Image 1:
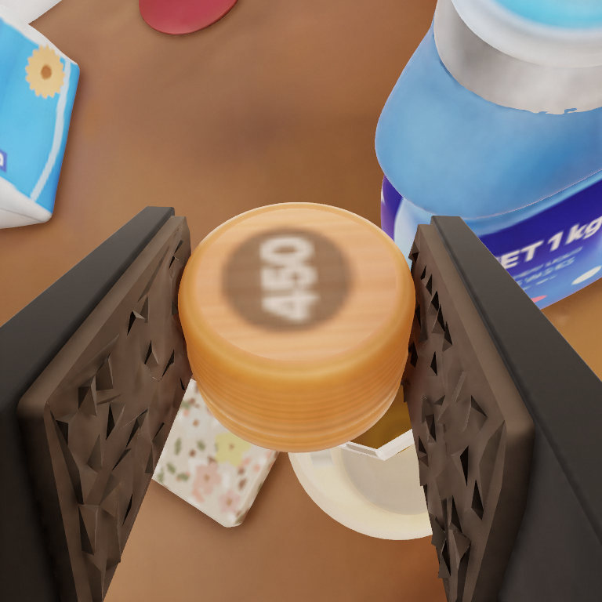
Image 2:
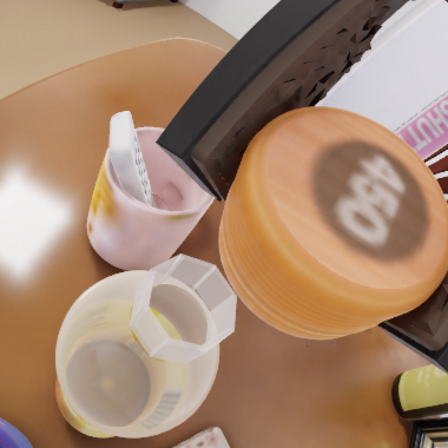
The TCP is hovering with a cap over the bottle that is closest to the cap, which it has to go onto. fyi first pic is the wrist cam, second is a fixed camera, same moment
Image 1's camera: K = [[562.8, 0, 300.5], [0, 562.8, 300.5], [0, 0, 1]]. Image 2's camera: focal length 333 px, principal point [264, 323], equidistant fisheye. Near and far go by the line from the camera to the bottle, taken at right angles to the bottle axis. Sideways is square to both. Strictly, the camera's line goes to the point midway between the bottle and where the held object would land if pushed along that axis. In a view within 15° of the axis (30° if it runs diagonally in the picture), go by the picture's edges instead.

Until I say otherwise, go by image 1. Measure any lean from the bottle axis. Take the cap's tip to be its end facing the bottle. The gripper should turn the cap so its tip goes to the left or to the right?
So the tip goes to the right.
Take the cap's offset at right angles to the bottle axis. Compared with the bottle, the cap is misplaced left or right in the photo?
Left
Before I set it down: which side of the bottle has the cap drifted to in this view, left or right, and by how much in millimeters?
Left, 7 millimeters
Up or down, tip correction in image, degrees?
Up 19°
